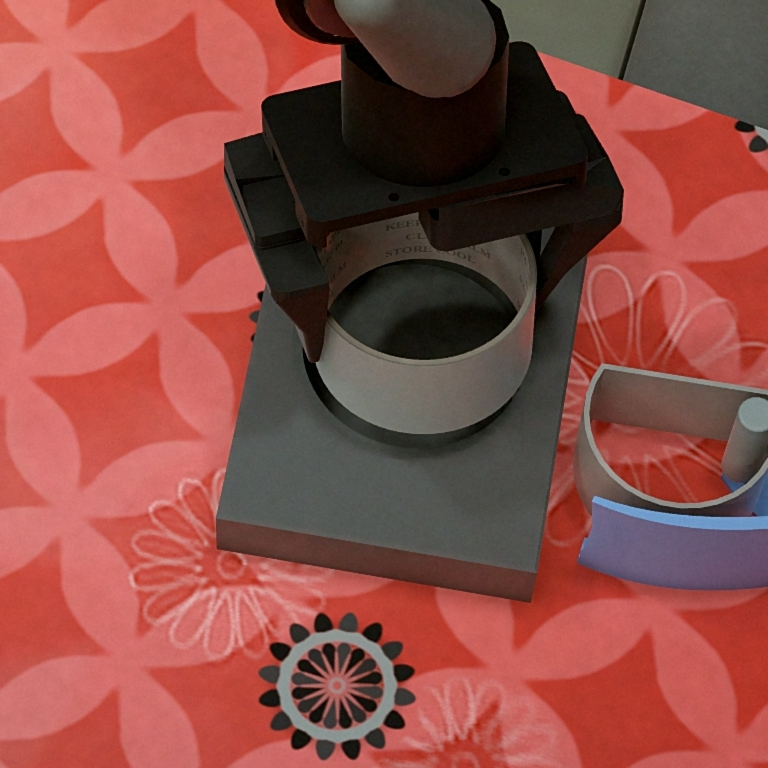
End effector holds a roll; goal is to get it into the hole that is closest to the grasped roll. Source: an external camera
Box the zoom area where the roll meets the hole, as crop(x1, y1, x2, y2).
crop(220, 180, 660, 620)
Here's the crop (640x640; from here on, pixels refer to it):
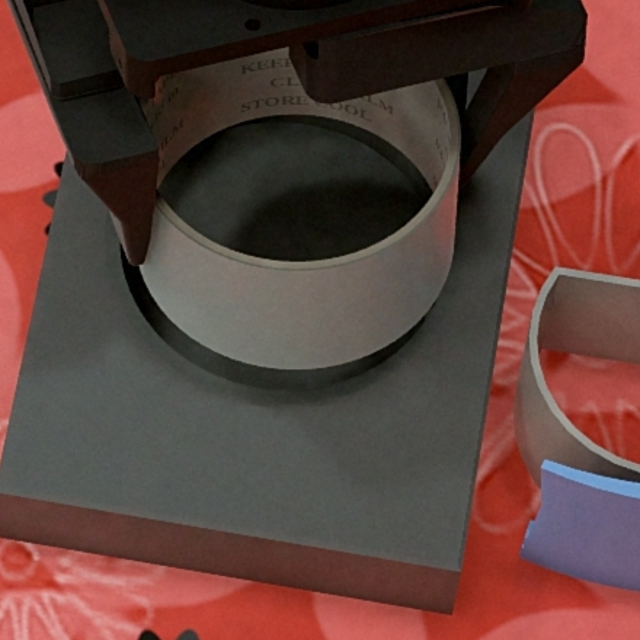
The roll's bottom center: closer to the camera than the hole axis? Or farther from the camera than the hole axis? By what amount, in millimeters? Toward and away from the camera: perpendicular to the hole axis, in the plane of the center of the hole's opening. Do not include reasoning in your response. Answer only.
6.0 mm closer
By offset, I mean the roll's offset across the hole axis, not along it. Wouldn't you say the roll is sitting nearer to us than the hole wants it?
Yes
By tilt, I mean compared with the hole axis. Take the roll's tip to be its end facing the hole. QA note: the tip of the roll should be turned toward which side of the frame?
Left
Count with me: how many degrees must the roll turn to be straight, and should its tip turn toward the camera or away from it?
7 degrees, away from the camera.
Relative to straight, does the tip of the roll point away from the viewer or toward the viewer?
toward
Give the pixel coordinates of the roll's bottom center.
[294, 235]
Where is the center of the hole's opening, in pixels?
[283, 241]
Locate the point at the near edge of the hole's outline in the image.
[268, 389]
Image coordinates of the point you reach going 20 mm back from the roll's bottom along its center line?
[295, 191]
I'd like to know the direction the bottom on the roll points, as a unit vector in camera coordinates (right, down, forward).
[0.00, 0.55, 0.83]
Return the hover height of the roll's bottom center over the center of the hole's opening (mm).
15.8
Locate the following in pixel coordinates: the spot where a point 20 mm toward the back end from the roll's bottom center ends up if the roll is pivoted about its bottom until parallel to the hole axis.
[298, 199]
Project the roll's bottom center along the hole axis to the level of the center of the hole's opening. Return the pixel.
[291, 262]
